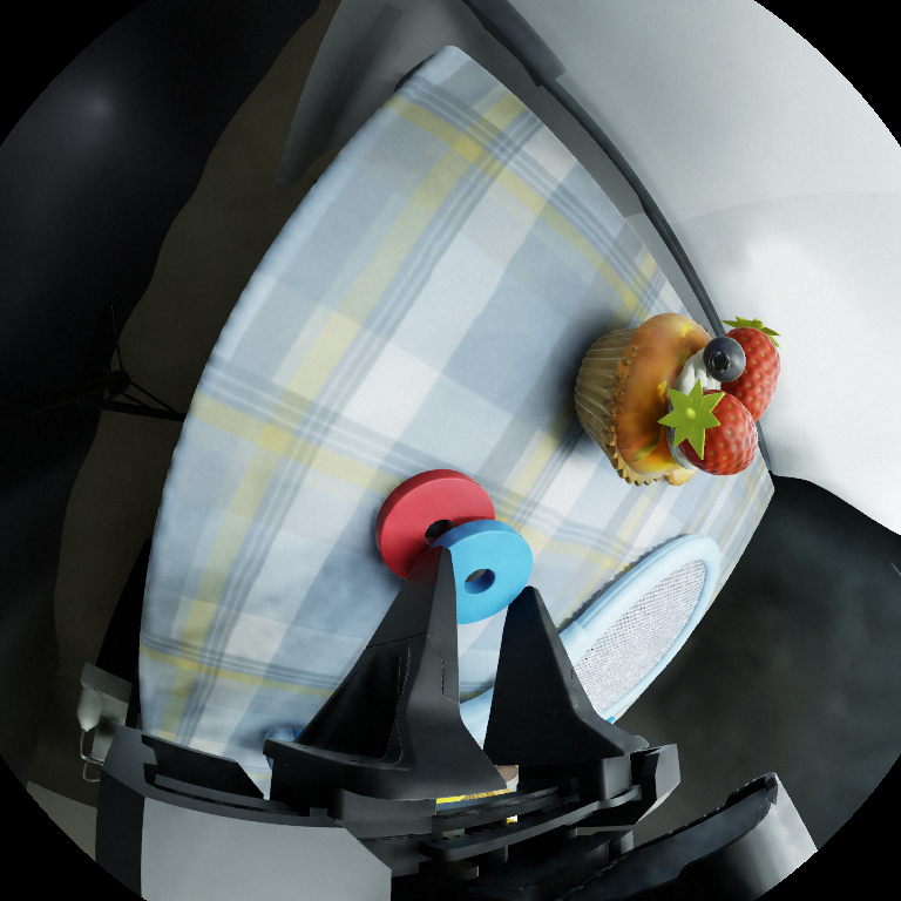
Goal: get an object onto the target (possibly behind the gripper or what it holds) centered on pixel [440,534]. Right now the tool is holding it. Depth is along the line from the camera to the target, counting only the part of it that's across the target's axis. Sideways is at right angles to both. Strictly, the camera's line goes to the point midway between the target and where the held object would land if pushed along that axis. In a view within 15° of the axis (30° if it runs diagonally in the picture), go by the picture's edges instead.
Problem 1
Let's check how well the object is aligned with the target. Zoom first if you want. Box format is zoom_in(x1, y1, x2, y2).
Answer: zoom_in(280, 420, 590, 730)
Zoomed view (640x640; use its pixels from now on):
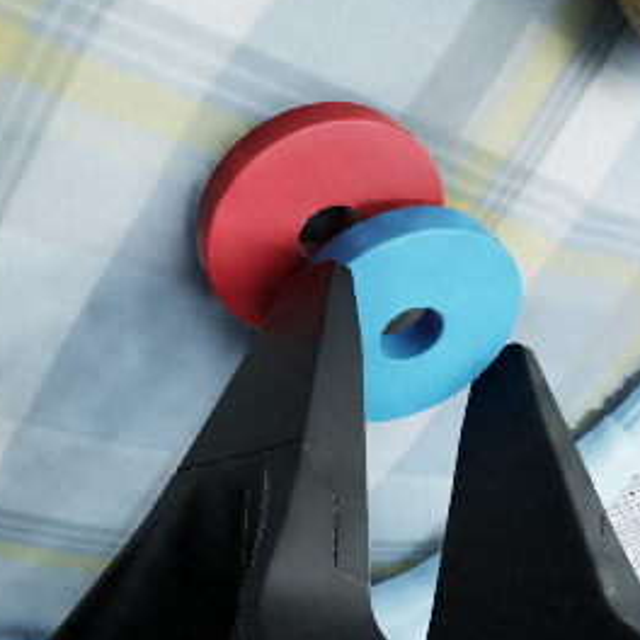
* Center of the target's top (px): (331, 237)
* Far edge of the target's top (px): (385, 308)
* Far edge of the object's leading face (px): (440, 368)
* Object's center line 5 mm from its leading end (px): (405, 325)
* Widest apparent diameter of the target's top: 258 px
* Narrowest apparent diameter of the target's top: 199 px
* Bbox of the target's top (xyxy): [205, 119, 445, 338]
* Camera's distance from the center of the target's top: 13.2 cm
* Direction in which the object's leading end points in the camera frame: [-0.34, -0.36, 0.87]
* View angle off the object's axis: 46 degrees
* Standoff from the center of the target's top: 5.0 mm
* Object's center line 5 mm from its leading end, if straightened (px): (407, 324)
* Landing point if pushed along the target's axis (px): (383, 292)
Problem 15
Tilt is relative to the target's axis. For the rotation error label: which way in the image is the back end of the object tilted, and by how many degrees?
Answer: Left, 3°
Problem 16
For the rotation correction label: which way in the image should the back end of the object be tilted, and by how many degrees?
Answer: Right, 3°
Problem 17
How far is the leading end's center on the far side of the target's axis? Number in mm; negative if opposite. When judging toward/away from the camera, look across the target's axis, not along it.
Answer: 18.2
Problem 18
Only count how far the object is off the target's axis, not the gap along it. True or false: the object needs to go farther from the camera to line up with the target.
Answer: False
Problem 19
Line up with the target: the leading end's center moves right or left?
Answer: Left
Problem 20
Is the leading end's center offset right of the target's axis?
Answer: Yes
